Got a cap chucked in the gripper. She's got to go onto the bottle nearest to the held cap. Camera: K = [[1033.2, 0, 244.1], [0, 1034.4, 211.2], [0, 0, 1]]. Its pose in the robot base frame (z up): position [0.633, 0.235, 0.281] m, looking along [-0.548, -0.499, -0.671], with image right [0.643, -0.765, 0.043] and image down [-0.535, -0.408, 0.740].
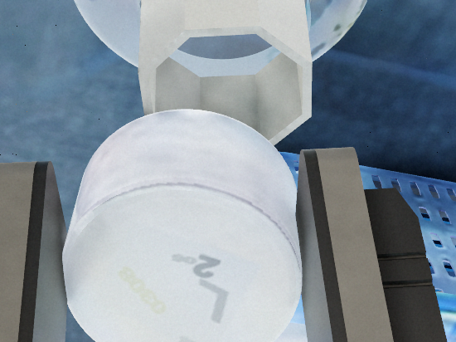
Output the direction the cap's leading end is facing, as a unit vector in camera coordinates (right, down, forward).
[0.01, -0.56, 0.83]
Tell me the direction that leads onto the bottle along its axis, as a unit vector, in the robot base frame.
[0.00, 0.00, -1.00]
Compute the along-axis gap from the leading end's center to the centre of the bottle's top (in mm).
10.1 mm
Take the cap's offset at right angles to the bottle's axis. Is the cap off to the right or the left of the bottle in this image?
The left
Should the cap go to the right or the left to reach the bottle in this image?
The right
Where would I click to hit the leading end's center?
(189, 200)
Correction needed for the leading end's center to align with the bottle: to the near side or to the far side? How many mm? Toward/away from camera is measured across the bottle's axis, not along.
near side, 12.1 mm
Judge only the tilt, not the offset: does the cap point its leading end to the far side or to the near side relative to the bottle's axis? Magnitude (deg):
far side, 14 degrees
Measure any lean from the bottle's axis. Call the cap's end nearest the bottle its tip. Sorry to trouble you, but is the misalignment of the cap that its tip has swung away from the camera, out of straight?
Yes
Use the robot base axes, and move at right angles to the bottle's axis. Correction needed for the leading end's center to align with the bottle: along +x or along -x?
+x
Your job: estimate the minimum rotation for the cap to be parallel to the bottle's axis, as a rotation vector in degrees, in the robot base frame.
[11, -9, 0]
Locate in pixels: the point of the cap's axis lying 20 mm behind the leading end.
(181, 281)
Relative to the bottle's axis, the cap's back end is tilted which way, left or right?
left
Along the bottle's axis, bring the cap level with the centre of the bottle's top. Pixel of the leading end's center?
(189, 154)
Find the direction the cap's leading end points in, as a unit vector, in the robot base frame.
[-0.15, -0.20, -0.97]
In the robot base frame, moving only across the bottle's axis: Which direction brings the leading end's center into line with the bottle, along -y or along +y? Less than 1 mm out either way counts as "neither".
+y
